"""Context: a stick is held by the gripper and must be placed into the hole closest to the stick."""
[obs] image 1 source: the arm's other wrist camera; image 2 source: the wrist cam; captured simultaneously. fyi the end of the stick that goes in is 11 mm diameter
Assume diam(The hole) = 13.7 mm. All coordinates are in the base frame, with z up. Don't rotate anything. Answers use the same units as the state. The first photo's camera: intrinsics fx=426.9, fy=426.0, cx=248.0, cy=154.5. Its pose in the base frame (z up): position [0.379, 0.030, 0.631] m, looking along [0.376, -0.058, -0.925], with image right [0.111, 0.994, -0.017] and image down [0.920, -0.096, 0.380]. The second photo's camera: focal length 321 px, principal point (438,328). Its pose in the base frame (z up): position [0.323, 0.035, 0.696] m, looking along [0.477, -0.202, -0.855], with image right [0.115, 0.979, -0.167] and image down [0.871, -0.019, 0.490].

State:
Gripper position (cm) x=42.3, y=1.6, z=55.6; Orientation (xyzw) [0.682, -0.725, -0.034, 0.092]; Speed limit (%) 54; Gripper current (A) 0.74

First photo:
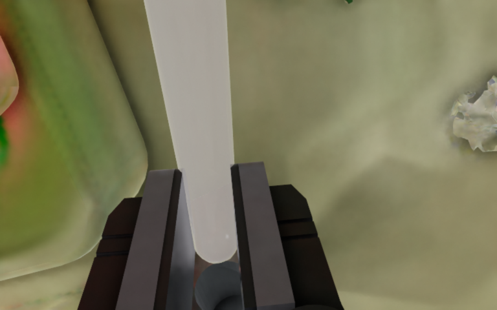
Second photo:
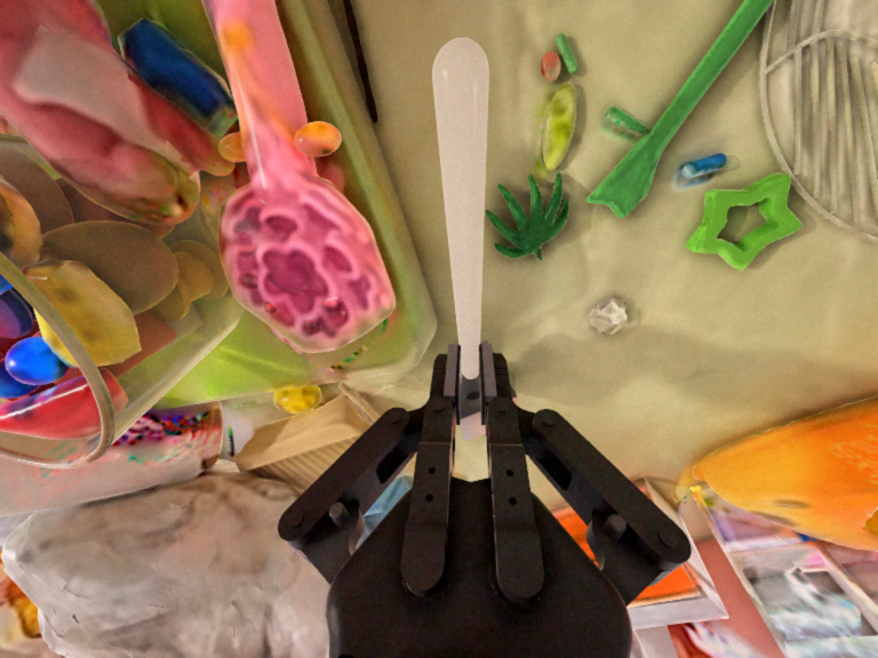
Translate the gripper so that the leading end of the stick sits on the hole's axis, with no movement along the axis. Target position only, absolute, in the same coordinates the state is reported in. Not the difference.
x=42.5, y=1.6, z=56.0

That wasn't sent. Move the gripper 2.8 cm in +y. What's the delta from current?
x=0.0, y=2.8, z=0.0
